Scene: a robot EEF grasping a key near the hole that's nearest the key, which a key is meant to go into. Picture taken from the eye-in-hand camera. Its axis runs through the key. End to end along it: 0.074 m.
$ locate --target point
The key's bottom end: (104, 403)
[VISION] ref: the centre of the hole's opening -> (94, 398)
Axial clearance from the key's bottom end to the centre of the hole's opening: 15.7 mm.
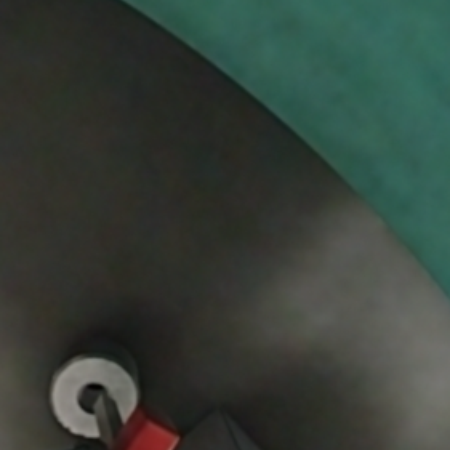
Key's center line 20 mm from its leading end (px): (108, 420)
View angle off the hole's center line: 22°
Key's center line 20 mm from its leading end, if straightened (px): (103, 422)
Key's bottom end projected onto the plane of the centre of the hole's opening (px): (104, 391)
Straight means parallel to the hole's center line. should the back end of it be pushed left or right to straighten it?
left
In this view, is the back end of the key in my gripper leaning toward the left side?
No
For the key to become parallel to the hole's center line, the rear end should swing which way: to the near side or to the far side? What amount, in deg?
3° to the far side
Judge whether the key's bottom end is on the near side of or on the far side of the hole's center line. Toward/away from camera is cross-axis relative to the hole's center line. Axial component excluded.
Near side
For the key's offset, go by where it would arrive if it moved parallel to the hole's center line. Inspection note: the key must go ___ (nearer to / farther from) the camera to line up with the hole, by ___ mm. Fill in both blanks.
Farther from, 3.8 mm
